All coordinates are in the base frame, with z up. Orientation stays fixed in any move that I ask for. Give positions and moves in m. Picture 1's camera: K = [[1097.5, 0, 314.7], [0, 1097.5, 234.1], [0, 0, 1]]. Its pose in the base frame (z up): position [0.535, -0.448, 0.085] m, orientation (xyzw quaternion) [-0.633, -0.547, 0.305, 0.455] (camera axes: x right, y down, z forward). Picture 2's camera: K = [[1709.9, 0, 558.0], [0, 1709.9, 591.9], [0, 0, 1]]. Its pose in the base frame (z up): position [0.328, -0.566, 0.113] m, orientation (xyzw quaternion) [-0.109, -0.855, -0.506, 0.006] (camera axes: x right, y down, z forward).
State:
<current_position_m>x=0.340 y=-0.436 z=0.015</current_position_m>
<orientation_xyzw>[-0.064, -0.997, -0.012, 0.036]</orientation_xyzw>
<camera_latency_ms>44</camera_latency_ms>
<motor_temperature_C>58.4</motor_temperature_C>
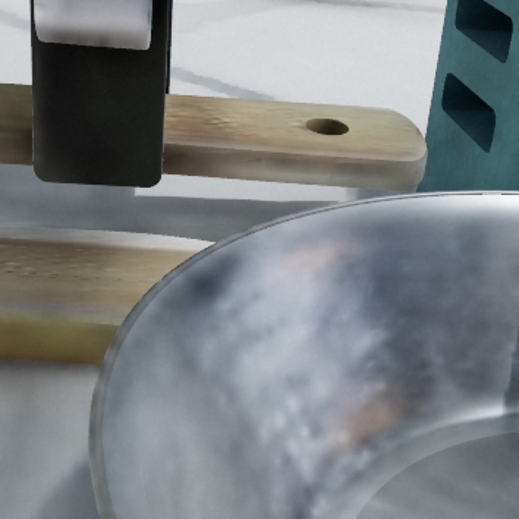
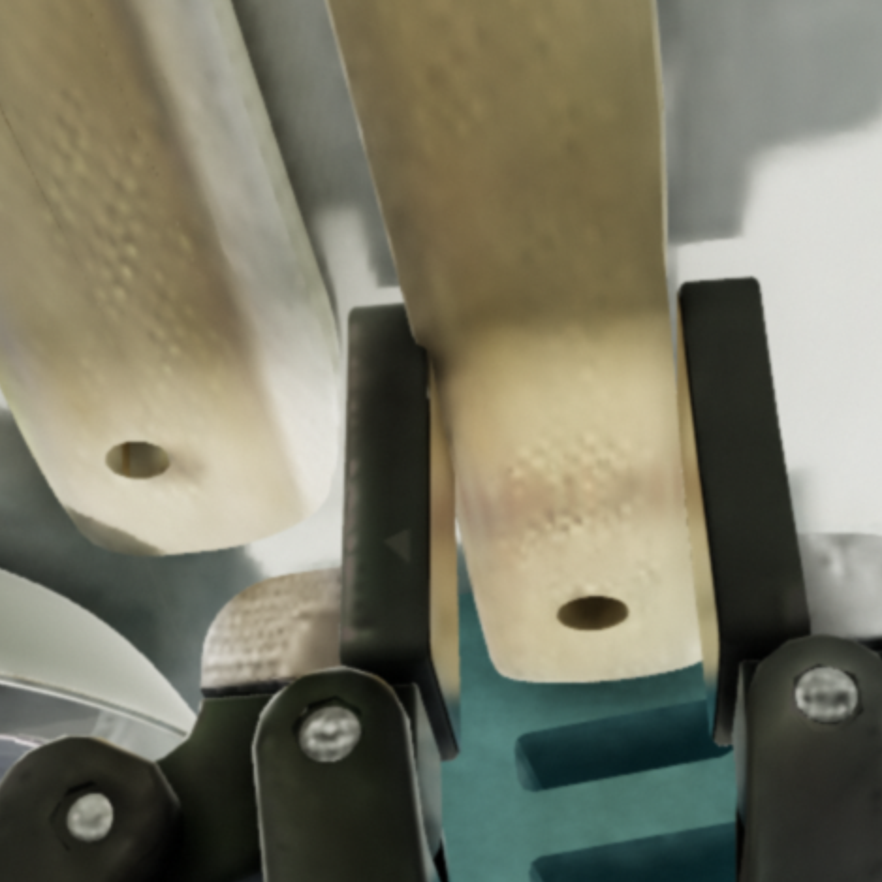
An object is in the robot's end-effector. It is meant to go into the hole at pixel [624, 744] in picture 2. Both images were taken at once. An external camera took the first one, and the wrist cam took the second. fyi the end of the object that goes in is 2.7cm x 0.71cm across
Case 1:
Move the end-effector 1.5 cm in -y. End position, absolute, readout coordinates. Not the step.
x=0.340 y=-0.451 z=0.015
